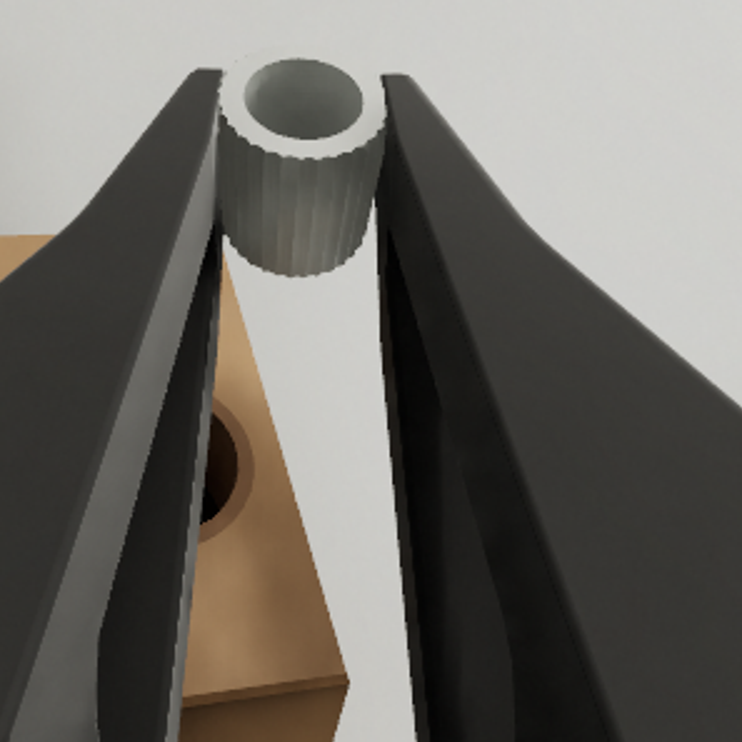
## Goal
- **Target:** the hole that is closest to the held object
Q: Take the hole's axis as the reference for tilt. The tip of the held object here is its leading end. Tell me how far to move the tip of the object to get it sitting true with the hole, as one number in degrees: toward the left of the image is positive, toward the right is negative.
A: 6°

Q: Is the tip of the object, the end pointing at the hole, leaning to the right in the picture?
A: Yes

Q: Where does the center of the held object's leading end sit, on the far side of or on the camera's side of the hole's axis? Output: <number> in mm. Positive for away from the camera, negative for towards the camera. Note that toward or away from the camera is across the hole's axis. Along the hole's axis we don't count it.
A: 8.7

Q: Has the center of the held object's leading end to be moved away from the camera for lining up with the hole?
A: no

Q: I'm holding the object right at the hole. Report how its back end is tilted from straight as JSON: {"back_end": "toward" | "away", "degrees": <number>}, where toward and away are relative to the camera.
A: {"back_end": "toward", "degrees": 8}

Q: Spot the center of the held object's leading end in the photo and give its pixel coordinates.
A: (293, 223)

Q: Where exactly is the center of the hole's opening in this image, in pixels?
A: (155, 456)

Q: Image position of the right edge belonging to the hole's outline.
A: (237, 476)

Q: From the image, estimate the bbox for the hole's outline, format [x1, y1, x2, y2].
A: [71, 388, 237, 534]

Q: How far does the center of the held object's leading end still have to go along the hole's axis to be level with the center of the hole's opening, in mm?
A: 23.9 mm

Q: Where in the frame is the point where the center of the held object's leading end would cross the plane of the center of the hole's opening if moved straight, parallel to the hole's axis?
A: (253, 407)
